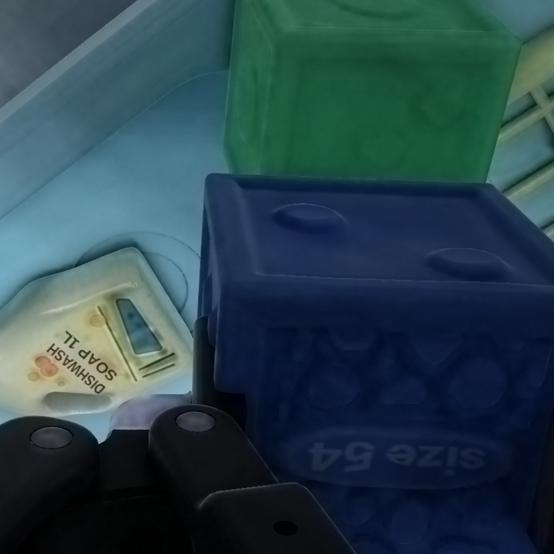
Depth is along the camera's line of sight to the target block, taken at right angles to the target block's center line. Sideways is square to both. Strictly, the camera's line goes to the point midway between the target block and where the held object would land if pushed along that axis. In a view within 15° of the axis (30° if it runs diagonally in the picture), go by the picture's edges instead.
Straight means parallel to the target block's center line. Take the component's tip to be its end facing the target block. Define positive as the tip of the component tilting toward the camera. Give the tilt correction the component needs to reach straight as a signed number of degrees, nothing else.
11.4

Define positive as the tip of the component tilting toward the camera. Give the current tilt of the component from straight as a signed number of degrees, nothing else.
-11.4

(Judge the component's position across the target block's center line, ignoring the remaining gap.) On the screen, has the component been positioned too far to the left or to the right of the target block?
It has been positioned too far to the left.

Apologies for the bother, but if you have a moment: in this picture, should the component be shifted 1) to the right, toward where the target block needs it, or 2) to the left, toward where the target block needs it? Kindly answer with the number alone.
1
